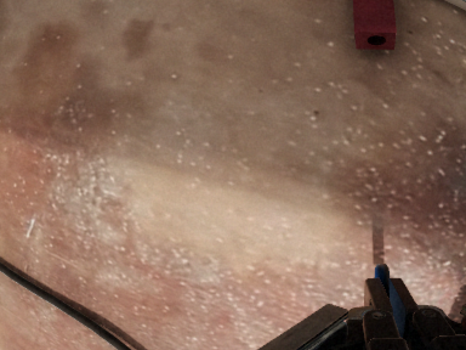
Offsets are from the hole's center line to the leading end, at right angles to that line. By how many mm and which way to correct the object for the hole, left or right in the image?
2.1 mm left
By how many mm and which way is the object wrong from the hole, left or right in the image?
2.1 mm right
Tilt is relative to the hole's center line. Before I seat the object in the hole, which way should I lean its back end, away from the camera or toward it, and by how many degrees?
Away from the camera, by 15.7 degrees.
